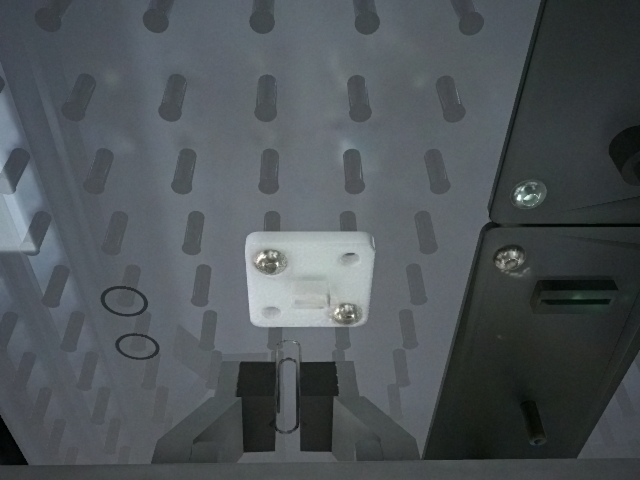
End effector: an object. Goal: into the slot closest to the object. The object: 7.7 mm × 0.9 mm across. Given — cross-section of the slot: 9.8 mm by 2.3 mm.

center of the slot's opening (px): (310, 302)
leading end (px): (288, 339)
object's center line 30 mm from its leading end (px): (288, 419)
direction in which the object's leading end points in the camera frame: [-0.04, -0.56, 0.82]
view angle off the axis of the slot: 49°
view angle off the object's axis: 43°
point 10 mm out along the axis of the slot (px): (311, 327)
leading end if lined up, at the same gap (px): (311, 343)
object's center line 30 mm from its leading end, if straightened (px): (287, 430)
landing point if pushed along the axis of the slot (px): (288, 297)

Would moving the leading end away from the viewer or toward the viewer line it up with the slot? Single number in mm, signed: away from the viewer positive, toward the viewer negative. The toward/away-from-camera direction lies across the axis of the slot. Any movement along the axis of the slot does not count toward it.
2.2

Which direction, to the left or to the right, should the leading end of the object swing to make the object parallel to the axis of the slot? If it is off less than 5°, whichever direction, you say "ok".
ok

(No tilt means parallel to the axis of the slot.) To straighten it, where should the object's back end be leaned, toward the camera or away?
It should be leaned away from the camera.

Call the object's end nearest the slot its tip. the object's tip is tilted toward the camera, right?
no
